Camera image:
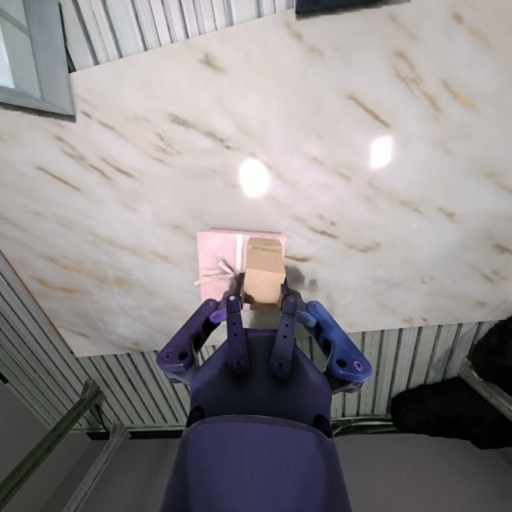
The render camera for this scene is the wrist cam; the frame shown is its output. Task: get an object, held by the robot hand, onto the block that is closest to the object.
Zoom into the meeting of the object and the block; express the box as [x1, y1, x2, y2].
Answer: [210, 220, 310, 320]
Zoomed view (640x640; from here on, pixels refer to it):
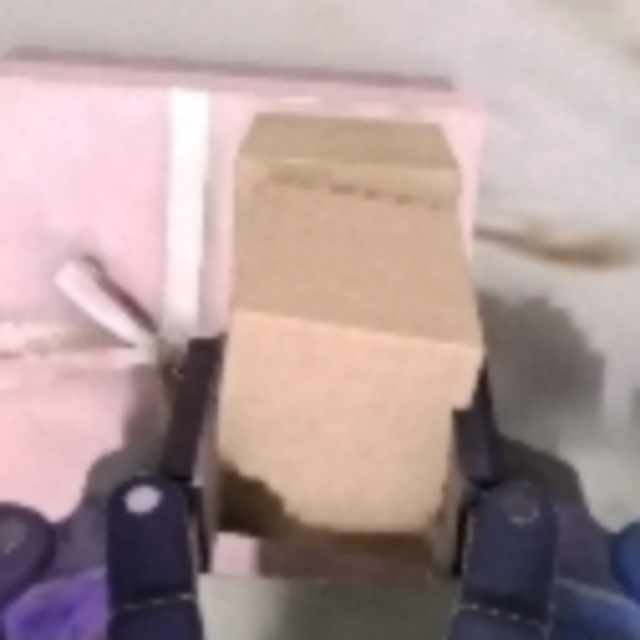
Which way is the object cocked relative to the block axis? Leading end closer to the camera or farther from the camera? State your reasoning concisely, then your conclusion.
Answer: Leading end at (339, 294)
30 mm back along its center line: (336, 381)
If it were straight, that would be at (338, 356)
The difference has a component of 25.8 px farther from the camera
At about 4.88 px/mm, that's 25.8 / 4.88 = 5.3 mm
Its back end leans asin(5.3 / 30) = 10° that way, so its leading end points closer to the camera
Answer: closer
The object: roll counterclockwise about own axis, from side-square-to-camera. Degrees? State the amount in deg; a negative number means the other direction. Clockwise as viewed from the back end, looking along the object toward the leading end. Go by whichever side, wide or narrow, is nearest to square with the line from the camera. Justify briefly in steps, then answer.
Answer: Across its leading end, its midline runs from (243, 279) to (434, 309)
Square to the camera, that would run from (243, 291) to (436, 298)
So it's rolled about 8° clockwise
Answer: -8
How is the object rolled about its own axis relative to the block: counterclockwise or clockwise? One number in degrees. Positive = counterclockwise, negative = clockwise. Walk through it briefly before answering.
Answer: Across its leading end, its midline runs from (243, 279) to (434, 309)
Matched to the block, that would run from (243, 288) to (435, 301)
So it's rolled about 6° clockwise
Answer: -6
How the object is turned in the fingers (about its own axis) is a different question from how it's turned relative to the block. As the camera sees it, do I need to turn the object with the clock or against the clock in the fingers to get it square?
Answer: against
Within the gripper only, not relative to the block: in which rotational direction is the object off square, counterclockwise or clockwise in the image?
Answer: Clockwise
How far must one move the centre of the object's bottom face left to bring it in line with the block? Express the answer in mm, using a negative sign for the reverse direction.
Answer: -0.2
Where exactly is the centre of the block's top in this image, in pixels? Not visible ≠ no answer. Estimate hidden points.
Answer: (340, 280)
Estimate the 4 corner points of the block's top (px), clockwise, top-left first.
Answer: (233, 155), (464, 170), (438, 396), (225, 380)
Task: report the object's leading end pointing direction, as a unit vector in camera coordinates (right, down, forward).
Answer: [0.06, -0.48, 0.88]
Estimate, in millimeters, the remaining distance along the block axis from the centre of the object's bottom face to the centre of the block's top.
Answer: Can't tell exactly from this far: roughly 0 to 18 mm. A closer look would help.
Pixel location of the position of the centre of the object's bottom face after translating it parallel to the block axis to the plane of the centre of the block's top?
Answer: (339, 283)
